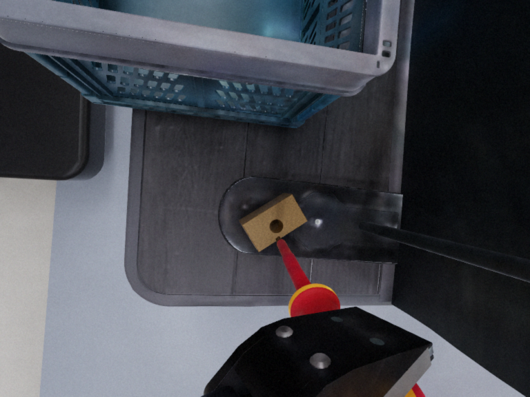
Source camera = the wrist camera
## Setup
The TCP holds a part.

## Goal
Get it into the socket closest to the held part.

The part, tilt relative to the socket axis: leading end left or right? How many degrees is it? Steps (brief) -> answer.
Leading end at (277, 237)
50 mm back along its center line: (289, 260)
If it were straight, that would be at (294, 250)
The difference has a component of 4.9 px left
At about 1.37 px/mm, that's 4.9 / 1.37 = 3.6 mm
Its back end leans asin(3.6 / 50) = 4° that way, so its leading end points right
=> Right, 4°
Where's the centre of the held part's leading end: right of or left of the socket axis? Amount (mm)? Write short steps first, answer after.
Leading end at (277, 237), socket at (276, 226)
Gap along the axis ≈ 6.3 mm
Pushed straight in, it lands at (276, 236)
Its miss has a component of 0.0 px left
Scale that way ≈ 1.08 px/mm
Offset = 0.0 / 1.08 = 0.0 mm
=> 0.0 mm
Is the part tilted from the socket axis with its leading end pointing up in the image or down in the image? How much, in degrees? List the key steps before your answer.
Leading end at (277, 237)
50 mm back along its center line: (289, 260)
If it were straight, that would be at (294, 250)
The difference has a component of 10.1 px down in the image
At about 1.4 px/mm, that's 10.1 / 1.4 = 7.2 mm
Its back end leans asin(7.2 / 50) = 8° that way, so its leading end points up in the image
=> Up, 8°
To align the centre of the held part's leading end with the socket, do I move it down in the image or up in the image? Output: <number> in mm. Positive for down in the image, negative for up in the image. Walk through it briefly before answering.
Leading end at (277, 237), socket at (276, 226)
Gap along the axis ≈ 6.3 mm
Pushed straight in, it lands at (276, 236)
Its miss has a component of 9.9 px down in the image
Scale that way ≈ 1.1 px/mm
Offset = 9.9 / 1.1 = 9.0 mm
=> -9.0
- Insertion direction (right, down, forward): [-0.19, -0.05, 0.98]
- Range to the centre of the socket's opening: 25.6 cm
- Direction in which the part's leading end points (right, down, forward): [-0.12, -0.19, 0.97]
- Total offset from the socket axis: 9.0 mm
